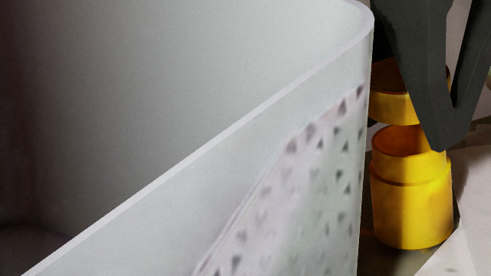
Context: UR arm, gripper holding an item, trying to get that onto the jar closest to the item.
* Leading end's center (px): (407, 104)
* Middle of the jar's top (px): (408, 139)
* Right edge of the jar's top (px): (445, 136)
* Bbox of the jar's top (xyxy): [371, 121, 444, 157]
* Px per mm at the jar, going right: 3.0
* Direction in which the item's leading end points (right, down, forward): [0.13, 0.87, 0.48]
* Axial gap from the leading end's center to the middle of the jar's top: 15.2 mm
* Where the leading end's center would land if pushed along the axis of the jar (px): (410, 144)
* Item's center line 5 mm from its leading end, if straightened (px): (406, 90)

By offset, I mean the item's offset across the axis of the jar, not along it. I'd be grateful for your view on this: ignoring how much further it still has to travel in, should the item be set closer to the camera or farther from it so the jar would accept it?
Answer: farther

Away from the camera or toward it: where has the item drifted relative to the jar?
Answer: Toward it

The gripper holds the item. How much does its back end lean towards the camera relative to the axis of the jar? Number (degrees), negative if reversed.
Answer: 0
